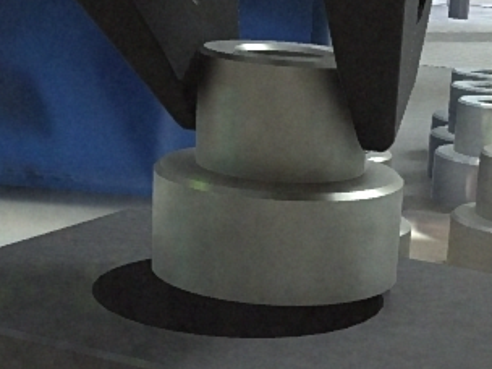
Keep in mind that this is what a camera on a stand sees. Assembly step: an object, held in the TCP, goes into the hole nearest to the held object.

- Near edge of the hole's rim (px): [236, 338]
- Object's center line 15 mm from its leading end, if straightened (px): [281, 146]
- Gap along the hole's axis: 2.0 mm
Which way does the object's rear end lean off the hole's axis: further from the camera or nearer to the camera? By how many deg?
0.1 deg further
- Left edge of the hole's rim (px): [92, 284]
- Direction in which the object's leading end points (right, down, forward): [-0.08, 0.94, 0.32]
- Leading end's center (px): [275, 269]
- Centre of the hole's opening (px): [240, 291]
